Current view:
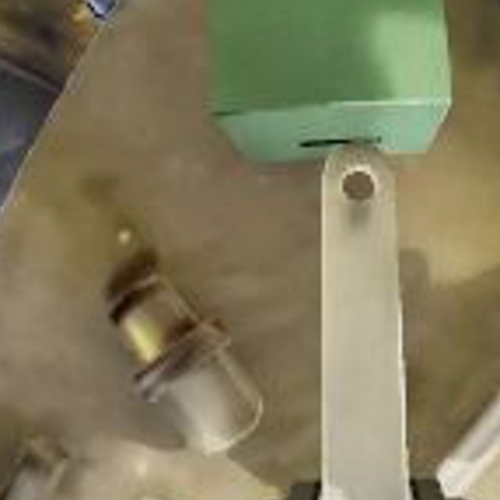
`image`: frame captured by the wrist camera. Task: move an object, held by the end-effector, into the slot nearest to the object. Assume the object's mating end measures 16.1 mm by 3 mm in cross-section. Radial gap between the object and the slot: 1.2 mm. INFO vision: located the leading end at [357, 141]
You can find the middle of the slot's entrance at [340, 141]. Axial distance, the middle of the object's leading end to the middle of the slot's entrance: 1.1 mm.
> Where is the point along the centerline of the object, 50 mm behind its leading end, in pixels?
[363, 371]
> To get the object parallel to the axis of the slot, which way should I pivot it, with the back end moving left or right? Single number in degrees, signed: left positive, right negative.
-2
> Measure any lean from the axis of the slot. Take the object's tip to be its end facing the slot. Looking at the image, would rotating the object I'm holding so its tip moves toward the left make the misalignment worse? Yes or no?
No
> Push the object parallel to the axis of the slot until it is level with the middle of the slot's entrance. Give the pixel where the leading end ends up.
[356, 136]
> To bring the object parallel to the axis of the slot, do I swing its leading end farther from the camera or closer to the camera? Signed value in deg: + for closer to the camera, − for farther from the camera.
0
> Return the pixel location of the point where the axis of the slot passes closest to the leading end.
[341, 146]
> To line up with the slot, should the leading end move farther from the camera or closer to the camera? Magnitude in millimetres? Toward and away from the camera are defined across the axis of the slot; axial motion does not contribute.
Hard to tell from this view: somewhere between 6 mm closer and 9 mm farther. I'd look again from closer, or from another side.
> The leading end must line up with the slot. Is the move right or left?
left
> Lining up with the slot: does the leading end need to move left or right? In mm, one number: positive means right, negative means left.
-4
